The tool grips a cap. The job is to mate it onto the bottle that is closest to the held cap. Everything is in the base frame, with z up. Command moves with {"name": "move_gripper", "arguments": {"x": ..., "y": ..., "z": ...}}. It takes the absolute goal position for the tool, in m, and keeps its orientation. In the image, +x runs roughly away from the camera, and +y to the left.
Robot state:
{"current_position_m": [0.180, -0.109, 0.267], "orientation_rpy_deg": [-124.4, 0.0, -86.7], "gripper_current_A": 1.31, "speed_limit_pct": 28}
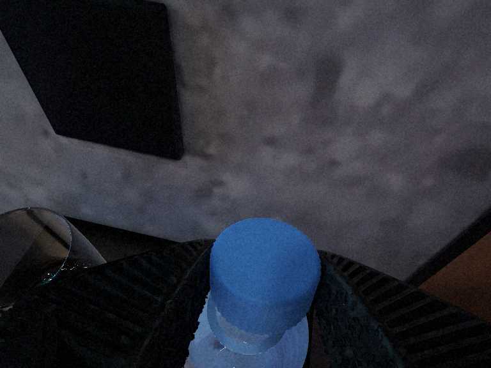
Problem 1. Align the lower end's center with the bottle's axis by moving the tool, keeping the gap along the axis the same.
{"name": "move_gripper", "arguments": {"x": 0.183, "y": -0.107, "z": 0.267}}
